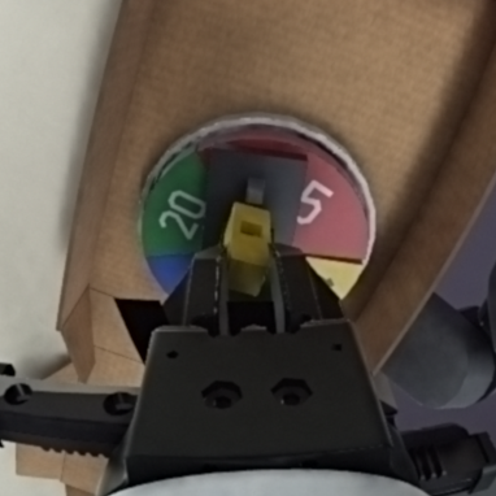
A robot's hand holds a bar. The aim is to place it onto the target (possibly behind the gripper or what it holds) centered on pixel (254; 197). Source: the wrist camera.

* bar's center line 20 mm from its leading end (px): x=246, y=247
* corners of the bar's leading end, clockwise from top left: x=235, y=201, x=269, y=211, x=258, y=240, x=225, y=231
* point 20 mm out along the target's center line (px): x=252, y=222
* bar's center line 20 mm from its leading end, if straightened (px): x=244, y=248
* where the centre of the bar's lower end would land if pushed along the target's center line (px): x=247, y=218

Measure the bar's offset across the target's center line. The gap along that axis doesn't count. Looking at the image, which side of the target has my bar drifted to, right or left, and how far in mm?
Left, 1.9 mm

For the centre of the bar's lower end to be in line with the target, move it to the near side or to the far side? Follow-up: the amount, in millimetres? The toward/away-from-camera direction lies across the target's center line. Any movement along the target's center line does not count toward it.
9.3 mm to the near side

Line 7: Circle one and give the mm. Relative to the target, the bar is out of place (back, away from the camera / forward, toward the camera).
Back, away from the camera, 9.3 mm

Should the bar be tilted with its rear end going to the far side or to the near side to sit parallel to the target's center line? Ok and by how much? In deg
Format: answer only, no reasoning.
1° to the far side

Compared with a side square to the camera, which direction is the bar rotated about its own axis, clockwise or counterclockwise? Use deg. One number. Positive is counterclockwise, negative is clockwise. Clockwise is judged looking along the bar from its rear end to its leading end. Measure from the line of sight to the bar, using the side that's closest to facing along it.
-15

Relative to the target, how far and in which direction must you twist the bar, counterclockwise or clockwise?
Twist it 9° counterclockwise.

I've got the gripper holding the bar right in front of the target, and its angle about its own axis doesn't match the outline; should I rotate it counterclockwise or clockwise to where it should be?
Rotate it 9° counterclockwise.

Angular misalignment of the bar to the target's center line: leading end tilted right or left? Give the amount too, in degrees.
2° left

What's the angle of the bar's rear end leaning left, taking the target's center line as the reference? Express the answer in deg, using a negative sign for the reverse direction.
-2

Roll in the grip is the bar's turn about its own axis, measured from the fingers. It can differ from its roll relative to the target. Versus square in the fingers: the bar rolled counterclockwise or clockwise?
clockwise
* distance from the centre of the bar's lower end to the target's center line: 9.5 mm
